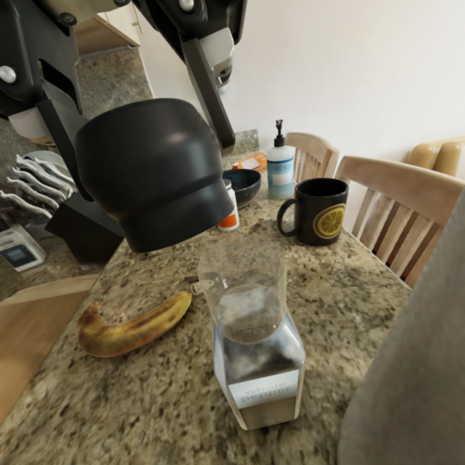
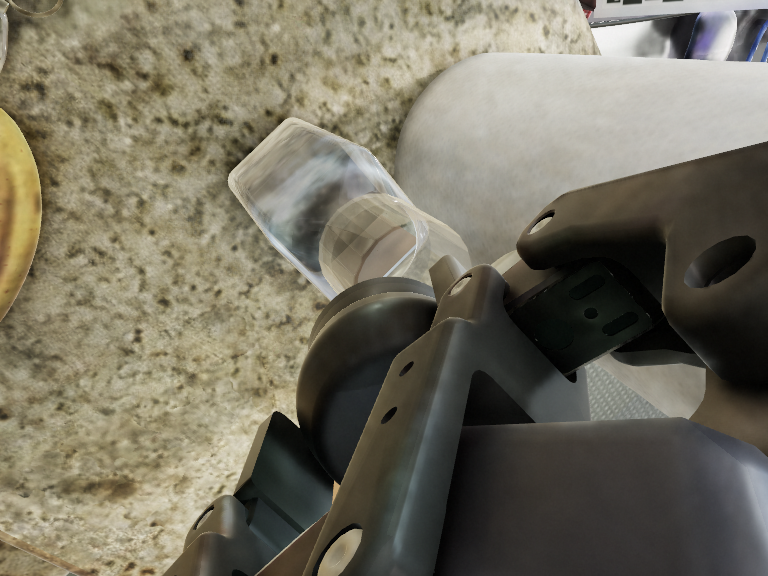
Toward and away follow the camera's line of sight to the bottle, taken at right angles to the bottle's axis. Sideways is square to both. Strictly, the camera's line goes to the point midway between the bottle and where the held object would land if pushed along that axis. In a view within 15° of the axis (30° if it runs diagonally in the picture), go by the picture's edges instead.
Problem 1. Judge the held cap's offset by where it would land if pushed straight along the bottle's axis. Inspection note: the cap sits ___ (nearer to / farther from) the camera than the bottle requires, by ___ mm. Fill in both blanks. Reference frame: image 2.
Nearer to, 5.3 mm
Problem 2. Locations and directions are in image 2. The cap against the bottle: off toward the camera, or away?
toward the camera
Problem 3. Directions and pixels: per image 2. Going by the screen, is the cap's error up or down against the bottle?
The error is down on the screen.
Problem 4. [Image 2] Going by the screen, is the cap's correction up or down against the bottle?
The correction is up on the screen.
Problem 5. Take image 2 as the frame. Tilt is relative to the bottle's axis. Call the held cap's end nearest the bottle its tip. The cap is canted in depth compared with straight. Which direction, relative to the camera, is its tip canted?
Away from the camera
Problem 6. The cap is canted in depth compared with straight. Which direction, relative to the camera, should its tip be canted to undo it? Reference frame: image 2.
Toward the camera
